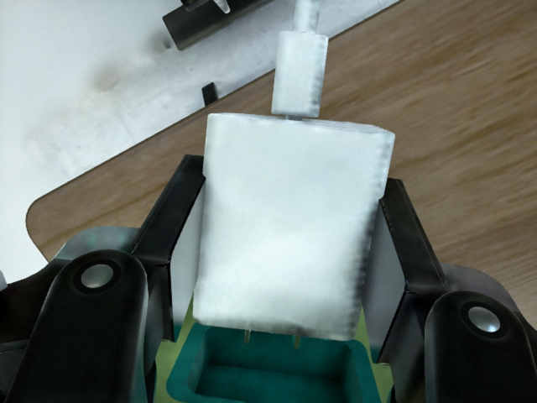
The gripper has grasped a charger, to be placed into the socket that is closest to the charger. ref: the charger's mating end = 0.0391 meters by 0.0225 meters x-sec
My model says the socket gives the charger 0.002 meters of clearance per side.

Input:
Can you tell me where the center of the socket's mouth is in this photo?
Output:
x=276, y=365

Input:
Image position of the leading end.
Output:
x=271, y=339

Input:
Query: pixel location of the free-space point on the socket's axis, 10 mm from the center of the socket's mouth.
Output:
x=281, y=333

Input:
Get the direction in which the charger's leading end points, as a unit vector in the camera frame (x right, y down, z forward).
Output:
[-0.11, 0.97, 0.24]

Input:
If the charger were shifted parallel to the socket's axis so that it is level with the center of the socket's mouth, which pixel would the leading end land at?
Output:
x=268, y=359

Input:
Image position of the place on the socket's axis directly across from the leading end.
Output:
x=279, y=345

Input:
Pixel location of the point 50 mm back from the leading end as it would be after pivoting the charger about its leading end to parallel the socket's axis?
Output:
x=298, y=151

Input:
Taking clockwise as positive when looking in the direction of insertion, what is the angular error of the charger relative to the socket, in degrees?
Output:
-2°

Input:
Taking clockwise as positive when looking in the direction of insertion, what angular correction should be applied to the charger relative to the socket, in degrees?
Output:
2°

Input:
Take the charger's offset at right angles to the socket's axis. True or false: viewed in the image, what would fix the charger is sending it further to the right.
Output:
True

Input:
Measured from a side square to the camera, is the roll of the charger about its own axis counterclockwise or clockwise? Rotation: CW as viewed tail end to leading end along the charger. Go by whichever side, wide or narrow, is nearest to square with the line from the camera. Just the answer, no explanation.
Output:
Counterclockwise

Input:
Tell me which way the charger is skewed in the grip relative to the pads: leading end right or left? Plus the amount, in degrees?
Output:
Right, 1 deg

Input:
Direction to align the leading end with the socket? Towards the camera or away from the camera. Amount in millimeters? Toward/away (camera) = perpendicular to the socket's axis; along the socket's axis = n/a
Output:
Towards, 1.5 mm

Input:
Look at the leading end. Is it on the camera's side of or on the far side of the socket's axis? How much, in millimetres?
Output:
Far side, 1.5 mm

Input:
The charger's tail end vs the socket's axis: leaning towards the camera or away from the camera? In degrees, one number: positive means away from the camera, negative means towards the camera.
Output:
4

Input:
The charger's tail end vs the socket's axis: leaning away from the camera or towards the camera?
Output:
Away

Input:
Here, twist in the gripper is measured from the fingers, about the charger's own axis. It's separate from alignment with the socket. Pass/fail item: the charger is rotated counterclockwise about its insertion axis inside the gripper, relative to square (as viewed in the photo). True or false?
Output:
True

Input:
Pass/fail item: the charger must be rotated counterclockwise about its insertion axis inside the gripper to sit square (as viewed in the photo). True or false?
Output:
False

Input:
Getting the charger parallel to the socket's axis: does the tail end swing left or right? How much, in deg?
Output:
Right, 1 deg
